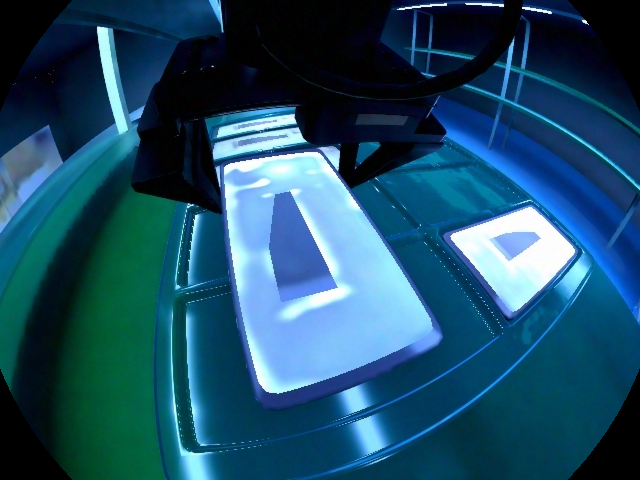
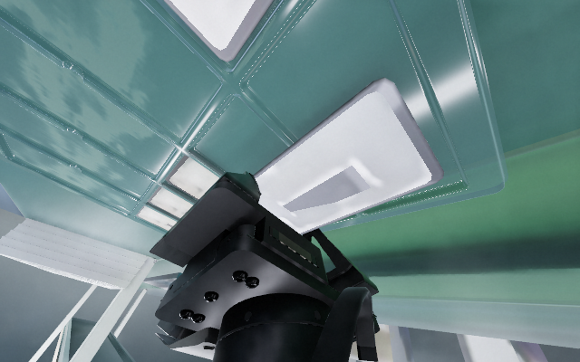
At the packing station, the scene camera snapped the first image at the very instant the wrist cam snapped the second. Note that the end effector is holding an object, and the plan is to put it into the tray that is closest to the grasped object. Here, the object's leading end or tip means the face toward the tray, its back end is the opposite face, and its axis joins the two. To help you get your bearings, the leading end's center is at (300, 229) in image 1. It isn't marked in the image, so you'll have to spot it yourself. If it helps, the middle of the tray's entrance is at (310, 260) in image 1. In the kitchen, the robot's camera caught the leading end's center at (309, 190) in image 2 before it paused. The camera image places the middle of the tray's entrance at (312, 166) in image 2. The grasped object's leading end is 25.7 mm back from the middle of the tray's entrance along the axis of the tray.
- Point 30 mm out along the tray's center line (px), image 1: (308, 224)
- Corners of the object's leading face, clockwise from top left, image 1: (220, 165), (319, 151), (443, 342), (262, 415)
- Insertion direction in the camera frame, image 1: [0.01, 0.72, 0.69]
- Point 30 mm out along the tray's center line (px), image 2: (307, 190)
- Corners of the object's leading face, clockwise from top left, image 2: (218, 201), (385, 69), (445, 174), (277, 241)
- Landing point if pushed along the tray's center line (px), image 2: (312, 170)
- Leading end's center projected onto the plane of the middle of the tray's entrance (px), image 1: (303, 259)
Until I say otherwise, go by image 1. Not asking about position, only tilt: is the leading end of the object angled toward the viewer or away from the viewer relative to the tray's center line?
Away
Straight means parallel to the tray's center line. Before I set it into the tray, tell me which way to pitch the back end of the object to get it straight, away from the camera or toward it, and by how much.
Away from the camera by 5.0°
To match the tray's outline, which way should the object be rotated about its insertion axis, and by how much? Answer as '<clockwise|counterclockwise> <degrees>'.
clockwise 1.9
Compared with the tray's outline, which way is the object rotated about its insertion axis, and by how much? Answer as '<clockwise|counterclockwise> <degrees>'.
counterclockwise 1.9
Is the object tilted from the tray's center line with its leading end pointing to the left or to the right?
Left
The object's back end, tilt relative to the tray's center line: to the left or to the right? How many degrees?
4.8° right
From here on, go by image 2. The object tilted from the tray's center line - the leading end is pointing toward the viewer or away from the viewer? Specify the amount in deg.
6.8° away
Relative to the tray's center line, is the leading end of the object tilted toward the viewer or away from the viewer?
Away
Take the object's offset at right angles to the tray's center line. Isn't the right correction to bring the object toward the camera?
Yes
